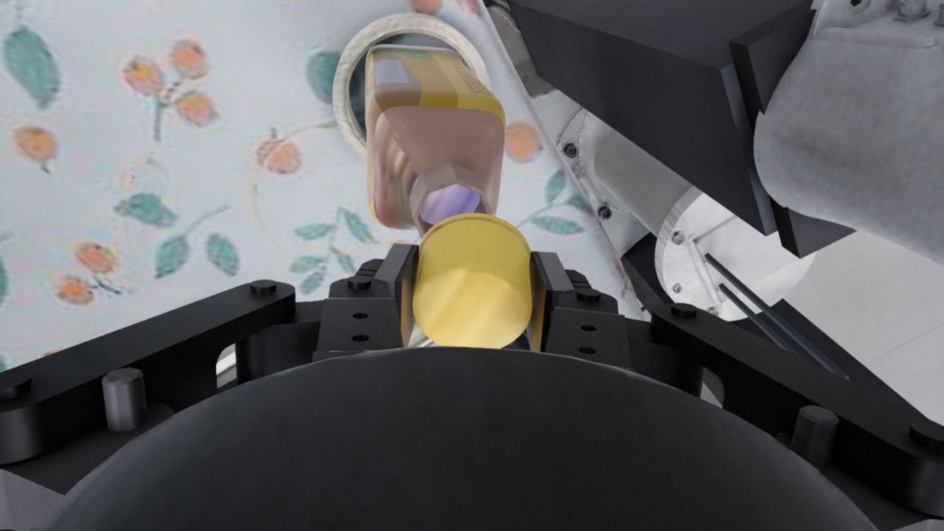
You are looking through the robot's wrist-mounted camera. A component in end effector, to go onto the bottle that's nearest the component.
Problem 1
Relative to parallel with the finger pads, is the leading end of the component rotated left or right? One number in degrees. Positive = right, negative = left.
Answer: 0
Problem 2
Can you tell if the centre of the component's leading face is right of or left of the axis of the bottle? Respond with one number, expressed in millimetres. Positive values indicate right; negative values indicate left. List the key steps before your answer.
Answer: Leading end at [474, 261], bottle at [453, 218]
Gap along the axis ≈ 32.3 mm
Pushed straight on, it lands at [459, 218]
Its miss has a component of 5.0 px right
Scale that way ≈ 3.04 px/mm
Offset = 5.0 / 3.04 = 1.6 mm
So: 1.6
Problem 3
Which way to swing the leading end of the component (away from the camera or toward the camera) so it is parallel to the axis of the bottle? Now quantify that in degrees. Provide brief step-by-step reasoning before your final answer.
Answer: If it were straight, the component would be seen about 28° from end-on
It's seen about 36° from end-on
Its tail end leans 36 - 28 = 8° away from the camera, so its leading end points toward the camera
So: Away, 8 degrees
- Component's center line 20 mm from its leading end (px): [472, 307]
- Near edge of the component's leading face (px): [456, 214]
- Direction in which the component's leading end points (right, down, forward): [0.03, -0.60, 0.80]
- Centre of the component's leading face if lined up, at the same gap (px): [468, 261]
